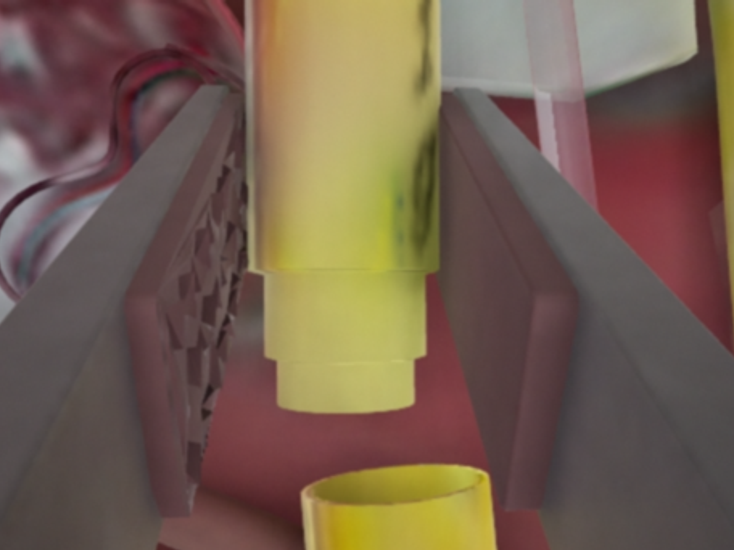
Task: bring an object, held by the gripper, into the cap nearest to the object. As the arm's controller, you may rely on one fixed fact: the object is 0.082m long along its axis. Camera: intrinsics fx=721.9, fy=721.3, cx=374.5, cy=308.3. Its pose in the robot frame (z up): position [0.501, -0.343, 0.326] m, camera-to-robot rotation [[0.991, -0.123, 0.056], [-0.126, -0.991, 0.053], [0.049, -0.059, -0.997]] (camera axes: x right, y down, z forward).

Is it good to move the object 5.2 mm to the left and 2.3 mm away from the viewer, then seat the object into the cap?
No. That move goes the wrong way. Tilt the object's rear end 5° to the left and 3° away from the viewer, pivoting on its leading end. Move the object 5.2 mm to the right and 2.3 mm away from the viewer. Then slide it straight in.
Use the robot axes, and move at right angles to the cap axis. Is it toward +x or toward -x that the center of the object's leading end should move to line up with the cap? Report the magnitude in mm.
+x, 5.3 mm
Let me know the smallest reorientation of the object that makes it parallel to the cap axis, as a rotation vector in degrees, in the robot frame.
[-3, 0, 5]
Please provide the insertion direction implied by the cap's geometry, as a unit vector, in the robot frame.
[-0.03, -1.00, -0.02]
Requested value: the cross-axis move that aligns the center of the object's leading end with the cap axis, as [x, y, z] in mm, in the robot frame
[5.3, -0.1, -2.2]
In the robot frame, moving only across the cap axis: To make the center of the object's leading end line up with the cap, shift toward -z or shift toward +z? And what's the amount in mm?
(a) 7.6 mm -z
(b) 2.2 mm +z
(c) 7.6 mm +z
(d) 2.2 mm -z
d
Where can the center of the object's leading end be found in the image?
(346, 402)
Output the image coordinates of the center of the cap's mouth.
(395, 483)
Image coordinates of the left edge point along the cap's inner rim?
(312, 491)
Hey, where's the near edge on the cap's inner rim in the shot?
(399, 503)
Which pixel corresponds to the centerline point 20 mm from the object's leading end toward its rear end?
(344, 242)
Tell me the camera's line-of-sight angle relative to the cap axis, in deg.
78°
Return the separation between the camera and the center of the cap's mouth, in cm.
9.6 cm
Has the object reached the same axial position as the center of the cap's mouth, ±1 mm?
No
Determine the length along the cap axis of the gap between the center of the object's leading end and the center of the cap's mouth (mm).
11.2 mm
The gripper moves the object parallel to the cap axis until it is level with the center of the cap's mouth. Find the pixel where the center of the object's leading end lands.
(354, 491)
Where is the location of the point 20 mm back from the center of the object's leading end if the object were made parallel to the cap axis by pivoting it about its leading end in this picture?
(331, 244)
